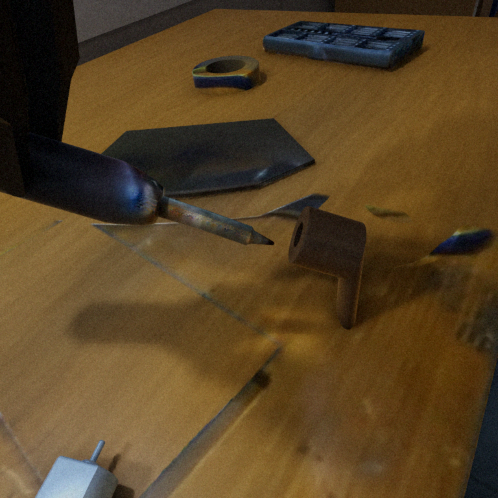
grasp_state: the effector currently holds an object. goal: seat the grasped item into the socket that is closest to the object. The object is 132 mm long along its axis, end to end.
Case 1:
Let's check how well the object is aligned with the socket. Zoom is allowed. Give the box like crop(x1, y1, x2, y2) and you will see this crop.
crop(180, 180, 310, 310)
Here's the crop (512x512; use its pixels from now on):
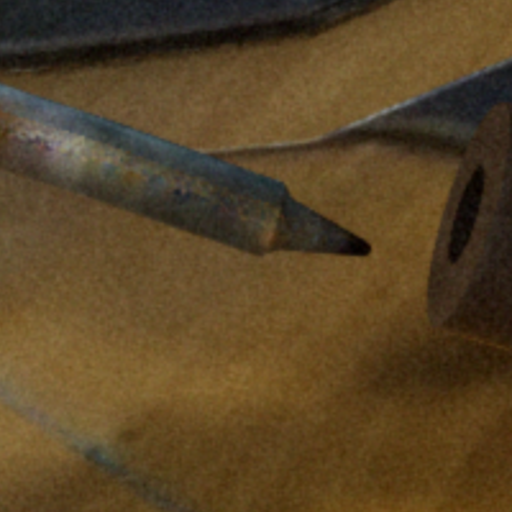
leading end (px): (371, 251)
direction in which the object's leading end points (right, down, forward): [0.95, 0.28, 0.11]
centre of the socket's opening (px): (466, 214)
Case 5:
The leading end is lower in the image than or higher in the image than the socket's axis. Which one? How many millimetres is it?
lower, 5.5 mm
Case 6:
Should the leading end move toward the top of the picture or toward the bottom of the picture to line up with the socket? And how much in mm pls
up, 5.5 mm
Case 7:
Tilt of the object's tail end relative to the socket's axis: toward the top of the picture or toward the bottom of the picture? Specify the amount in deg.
0°
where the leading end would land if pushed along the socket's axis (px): (464, 278)
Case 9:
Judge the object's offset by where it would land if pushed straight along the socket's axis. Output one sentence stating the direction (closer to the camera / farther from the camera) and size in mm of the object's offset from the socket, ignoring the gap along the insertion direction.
The object is 7.0 mm closer to the camera.
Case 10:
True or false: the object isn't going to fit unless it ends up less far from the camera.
False
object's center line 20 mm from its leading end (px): (148, 185)
